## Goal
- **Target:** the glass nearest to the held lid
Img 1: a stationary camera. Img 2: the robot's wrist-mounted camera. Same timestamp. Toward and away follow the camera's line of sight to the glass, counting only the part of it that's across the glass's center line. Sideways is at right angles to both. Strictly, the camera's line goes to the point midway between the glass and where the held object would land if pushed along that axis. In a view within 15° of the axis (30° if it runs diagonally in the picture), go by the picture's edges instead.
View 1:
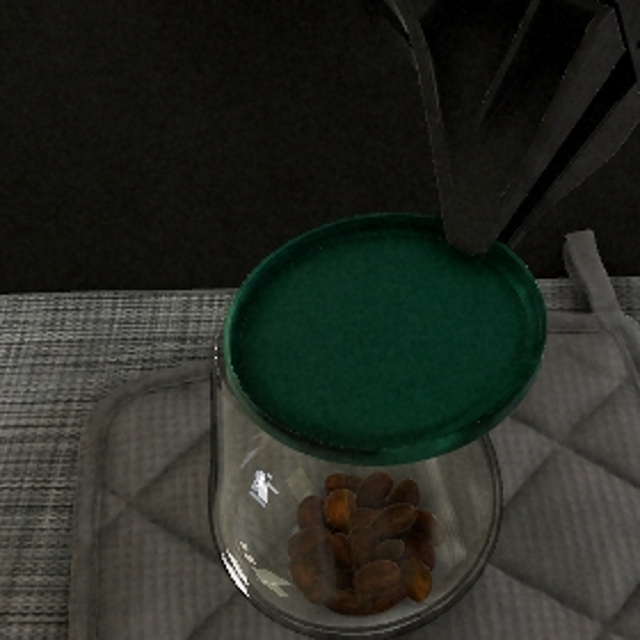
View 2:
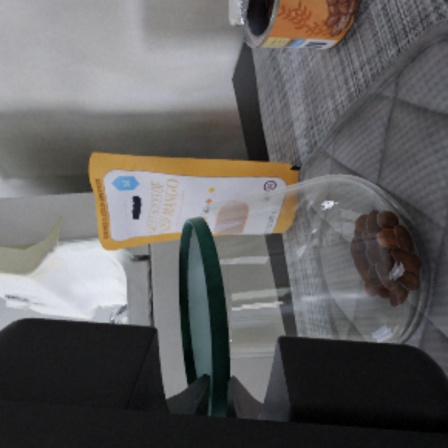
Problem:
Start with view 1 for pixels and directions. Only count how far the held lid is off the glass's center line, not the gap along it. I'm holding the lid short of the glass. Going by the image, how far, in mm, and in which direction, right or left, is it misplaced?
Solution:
14.6 mm, right
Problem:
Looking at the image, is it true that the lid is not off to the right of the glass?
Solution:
No
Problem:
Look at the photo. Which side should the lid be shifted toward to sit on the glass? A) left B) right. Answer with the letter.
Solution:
A
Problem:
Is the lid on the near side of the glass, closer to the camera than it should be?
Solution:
Yes
